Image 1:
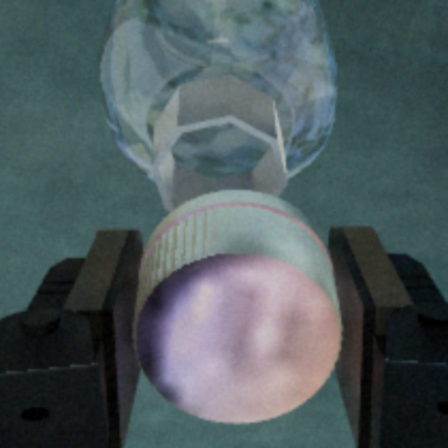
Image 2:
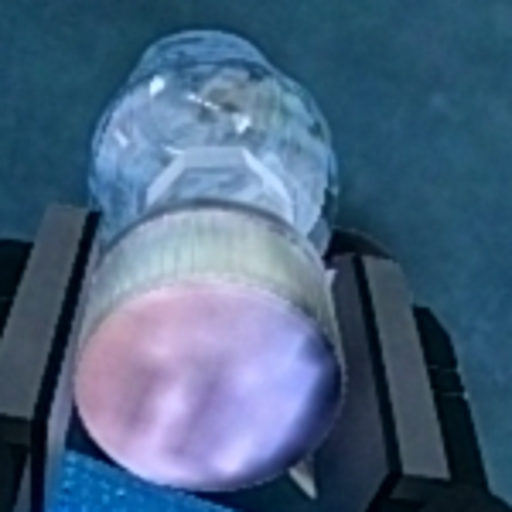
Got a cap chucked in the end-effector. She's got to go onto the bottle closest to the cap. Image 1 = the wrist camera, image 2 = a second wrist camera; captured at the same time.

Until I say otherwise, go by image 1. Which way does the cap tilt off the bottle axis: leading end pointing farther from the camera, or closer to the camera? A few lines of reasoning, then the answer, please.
Leading end at [236, 276]
20 mm back along its center line: [237, 343]
If it were straight, that would be at [239, 361]
The difference has a component of 16.0 px closer to the camera
At about 4.82 px/mm, that's 16.0 / 4.82 = 3.3 mm
Its tail end leans asin(3.3 / 20) = 9° that way, so its leading end points farther from the camera
=> Farther
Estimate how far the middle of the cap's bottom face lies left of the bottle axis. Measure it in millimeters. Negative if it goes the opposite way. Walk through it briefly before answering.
Leading end at [236, 276], bottle at [220, 175]
Gap along the axis ≈ 30.8 mm
Pushed straight on, it lands at [233, 176]
Its miss has a component of 13.1 px right
Scale that way ≈ 5.12 px/mm
Offset = 13.1 / 5.12 = 2.6 mm
=> -2.6
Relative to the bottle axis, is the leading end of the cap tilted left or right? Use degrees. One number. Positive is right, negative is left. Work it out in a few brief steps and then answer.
Leading end at [236, 276]
20 mm back along its center line: [237, 343]
If it were straight, that would be at [239, 361]
The difference has a component of 1.4 px left
At about 6.67 px/mm, that's 1.4 / 6.67 = 0.2 mm
Its tail end leans asin(0.2 / 20) = 1° that way, so its leading end points right
=> 1
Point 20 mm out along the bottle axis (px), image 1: [220, 237]
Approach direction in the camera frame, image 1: [-0.02, -0.60, 0.80]
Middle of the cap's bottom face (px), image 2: [209, 305]
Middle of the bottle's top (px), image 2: [219, 238]
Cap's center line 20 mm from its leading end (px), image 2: [209, 398]
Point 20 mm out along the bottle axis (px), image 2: [224, 280]
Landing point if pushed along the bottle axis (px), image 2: [205, 235]
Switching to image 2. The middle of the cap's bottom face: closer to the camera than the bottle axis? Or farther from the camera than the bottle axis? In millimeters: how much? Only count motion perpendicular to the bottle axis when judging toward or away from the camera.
Closer, 0.8 mm
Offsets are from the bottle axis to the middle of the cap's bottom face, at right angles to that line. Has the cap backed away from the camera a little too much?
No
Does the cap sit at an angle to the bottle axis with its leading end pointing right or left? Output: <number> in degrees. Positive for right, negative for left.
2
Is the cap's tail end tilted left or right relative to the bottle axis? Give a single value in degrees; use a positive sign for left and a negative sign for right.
2
